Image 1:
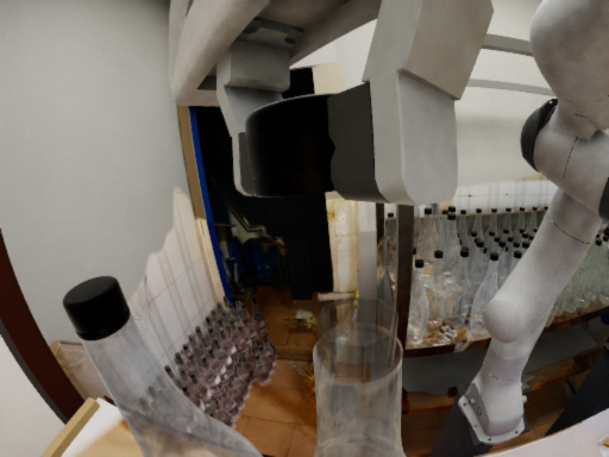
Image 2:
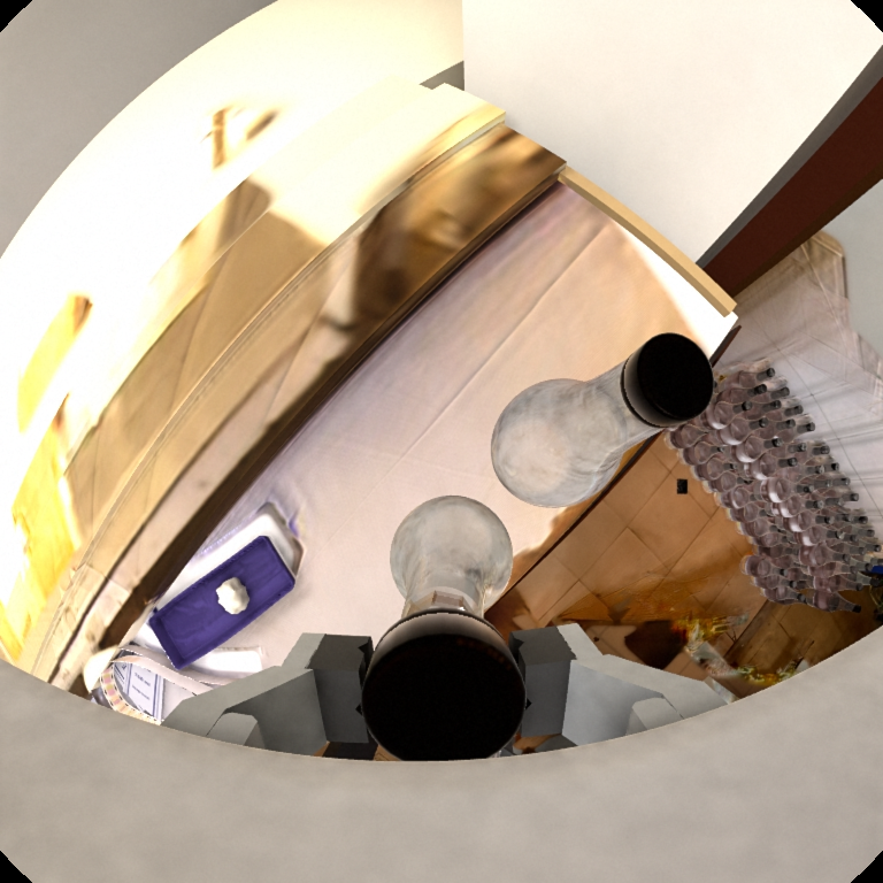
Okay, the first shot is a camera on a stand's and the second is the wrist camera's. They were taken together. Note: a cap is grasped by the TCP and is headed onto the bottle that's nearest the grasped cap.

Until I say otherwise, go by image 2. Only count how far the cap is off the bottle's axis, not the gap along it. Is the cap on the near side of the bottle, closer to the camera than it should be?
Yes
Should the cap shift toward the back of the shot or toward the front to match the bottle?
Toward the back
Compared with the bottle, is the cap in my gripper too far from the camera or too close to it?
It's too close to the camera.
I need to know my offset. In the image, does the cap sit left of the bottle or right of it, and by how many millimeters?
Right of it, 1.9 mm
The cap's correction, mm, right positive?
-1.9 mm
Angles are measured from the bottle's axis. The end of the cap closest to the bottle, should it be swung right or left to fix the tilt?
It should be swung right.
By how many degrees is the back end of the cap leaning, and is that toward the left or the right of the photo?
5°, toward the right.
